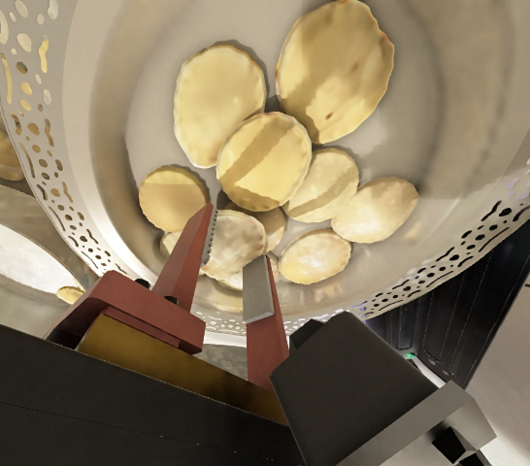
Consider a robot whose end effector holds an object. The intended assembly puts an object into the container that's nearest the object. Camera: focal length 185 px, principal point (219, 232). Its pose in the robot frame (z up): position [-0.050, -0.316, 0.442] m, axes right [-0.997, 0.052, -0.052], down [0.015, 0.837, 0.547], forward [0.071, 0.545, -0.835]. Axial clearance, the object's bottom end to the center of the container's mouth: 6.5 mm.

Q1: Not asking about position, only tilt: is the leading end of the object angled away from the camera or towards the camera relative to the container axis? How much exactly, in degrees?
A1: 0°
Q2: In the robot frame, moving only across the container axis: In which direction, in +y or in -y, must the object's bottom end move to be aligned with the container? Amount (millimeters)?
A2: -y, 32 mm
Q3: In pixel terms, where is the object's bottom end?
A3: (224, 247)
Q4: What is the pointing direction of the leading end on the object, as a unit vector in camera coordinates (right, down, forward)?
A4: [-0.03, -0.53, 0.85]
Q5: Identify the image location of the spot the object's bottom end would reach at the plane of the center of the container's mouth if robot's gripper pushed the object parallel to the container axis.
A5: (225, 241)
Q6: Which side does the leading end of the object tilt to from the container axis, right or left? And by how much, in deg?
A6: left, 5°
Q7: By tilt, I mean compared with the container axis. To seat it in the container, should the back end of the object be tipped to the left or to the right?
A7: left
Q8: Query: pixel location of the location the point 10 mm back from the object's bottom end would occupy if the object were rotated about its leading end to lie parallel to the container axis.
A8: (224, 257)
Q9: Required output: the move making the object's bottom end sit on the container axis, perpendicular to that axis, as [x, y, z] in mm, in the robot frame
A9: [-29.9, -31.6, 0.0]
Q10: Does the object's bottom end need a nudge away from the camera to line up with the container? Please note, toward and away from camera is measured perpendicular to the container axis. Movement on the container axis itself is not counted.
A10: no
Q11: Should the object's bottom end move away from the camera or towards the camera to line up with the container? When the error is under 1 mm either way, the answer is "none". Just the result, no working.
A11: towards
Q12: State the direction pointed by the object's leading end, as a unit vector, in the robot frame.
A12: [0.09, 0.02, -1.00]
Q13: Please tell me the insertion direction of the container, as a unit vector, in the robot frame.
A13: [0.00, 0.00, -1.00]
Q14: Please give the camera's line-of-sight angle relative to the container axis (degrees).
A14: 26°
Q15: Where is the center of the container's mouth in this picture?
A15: (272, 198)
